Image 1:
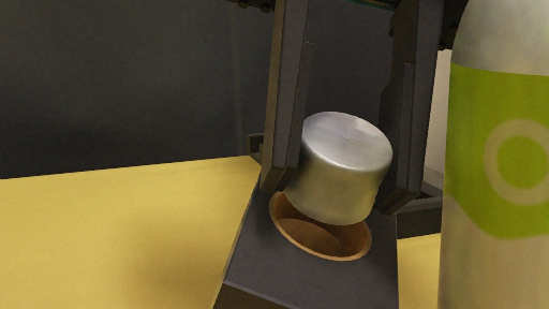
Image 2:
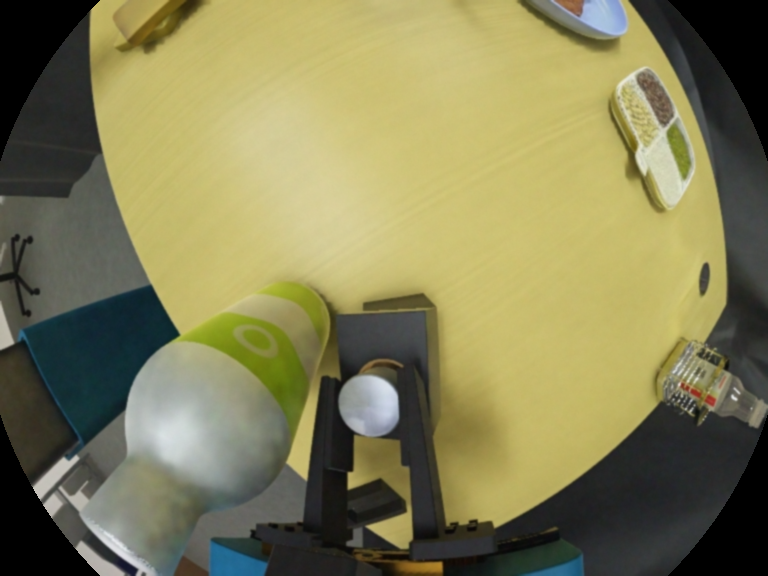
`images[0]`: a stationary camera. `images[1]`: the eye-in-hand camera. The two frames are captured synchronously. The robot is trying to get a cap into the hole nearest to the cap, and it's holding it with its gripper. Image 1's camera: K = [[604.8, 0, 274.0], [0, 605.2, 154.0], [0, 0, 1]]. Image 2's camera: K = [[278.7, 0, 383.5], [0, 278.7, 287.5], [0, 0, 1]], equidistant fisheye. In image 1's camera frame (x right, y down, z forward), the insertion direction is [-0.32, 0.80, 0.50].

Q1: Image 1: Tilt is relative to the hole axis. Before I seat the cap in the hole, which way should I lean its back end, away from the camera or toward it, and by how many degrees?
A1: Away from the camera, by 6 degrees.
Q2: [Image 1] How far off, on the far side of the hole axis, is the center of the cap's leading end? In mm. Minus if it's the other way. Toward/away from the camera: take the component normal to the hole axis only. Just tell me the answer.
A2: -2
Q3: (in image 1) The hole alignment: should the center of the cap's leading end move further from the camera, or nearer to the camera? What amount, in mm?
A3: Further, 2 mm
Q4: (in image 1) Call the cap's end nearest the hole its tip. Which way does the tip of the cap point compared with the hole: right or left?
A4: Right
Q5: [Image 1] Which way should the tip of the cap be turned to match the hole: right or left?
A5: Left
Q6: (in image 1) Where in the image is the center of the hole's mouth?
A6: (320, 221)
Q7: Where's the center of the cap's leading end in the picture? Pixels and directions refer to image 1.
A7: (326, 195)
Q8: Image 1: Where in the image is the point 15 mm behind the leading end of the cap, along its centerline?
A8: (340, 157)
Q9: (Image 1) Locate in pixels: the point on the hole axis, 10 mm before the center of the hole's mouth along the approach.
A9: (332, 197)
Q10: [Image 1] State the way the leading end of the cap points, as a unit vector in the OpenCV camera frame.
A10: [-0.22, 0.78, 0.58]
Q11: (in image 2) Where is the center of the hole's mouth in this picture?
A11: (385, 390)
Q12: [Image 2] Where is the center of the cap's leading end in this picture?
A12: (382, 394)
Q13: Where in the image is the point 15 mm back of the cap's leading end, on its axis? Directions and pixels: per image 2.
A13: (373, 402)
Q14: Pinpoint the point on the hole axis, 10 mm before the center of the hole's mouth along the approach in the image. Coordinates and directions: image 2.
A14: (379, 396)
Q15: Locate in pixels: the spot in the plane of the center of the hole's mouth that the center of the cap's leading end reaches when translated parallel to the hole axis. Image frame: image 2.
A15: (389, 388)
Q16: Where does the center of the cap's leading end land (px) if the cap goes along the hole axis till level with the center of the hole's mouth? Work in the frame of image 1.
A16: (313, 221)
